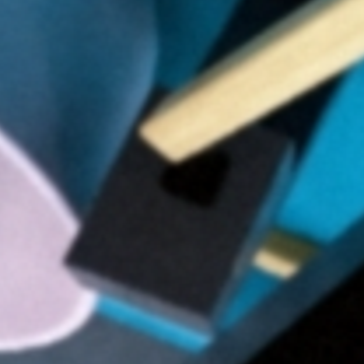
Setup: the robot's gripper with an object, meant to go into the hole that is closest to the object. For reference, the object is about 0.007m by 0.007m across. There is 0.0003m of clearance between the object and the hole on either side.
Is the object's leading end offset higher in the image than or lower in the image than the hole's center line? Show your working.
Leading end at (173, 128), hole at (195, 171)
Gap along the axis ≈ 5.0 mm
Pushed straight in, it lands at (174, 134)
Its miss has a component of 36.8 px toward the top of the picture
Scale that way ≈ 7.39 px/mm
Offset = 36.8 / 7.39 = 5.0 mm
So: higher

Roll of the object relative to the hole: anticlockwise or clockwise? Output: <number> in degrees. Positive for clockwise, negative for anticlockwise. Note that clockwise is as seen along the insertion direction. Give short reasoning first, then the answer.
Across its leading end, its midline runs from (153, 112) to (193, 144)
Matched to the hole, that would run from (149, 117) to (196, 138)
So it's rolled about 15° clockwise
So: 15

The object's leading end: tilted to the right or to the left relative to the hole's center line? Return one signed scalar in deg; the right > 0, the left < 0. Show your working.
Leading end at (173, 128)
50 mm back along its center line: (264, 72)
If it were straight, that would be at (154, 55)
The difference has a component of 110.3 px to the right
At about 9.17 px/mm, that's 110.3 / 9.17 = 12.0 mm
Its tail end leans asin(12.0 / 50) = 14° that way, so its leading end points to the left
So: -14
